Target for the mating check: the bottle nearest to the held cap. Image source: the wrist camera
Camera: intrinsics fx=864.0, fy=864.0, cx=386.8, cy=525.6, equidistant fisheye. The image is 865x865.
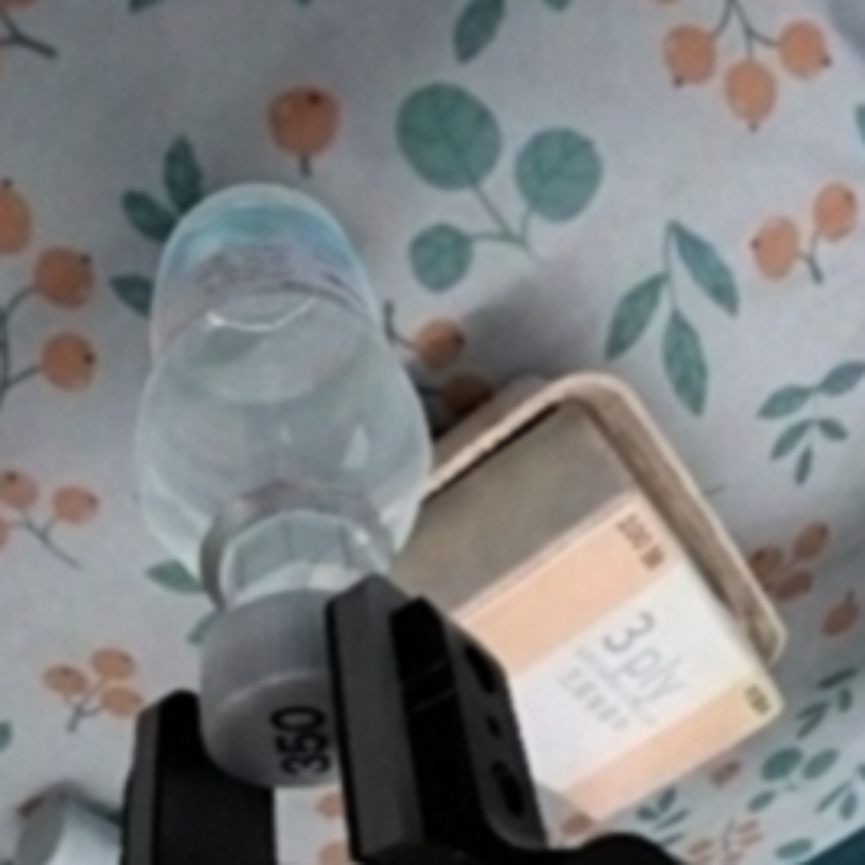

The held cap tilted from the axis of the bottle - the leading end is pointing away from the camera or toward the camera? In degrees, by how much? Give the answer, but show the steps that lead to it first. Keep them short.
If it were straight, the held cap would be seen about 45° from end-on
It's seen about 53° from end-on
Its back end leans 53 - 45 = 8° away from the camera, so its leading end points toward the camera
So: toward, 8°
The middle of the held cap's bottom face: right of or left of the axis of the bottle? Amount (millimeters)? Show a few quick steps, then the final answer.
Leading end at (300, 655), bottle at (307, 623)
Gap along the axis ≈ 6.4 mm
Pushed straight on, it lands at (295, 626)
Its miss has a component of 11.7 px left
Scale that way ≈ 6.61 px/mm
Offset = 11.7 / 6.61 = 1.8 mm
So: left, 1.8 mm
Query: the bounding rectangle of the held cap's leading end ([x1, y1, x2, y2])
[198, 587, 400, 712]
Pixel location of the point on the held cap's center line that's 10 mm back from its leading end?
(307, 712)
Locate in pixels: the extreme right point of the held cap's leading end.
(400, 641)
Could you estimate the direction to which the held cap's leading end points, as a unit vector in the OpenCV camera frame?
[-0.17, -0.69, 0.70]
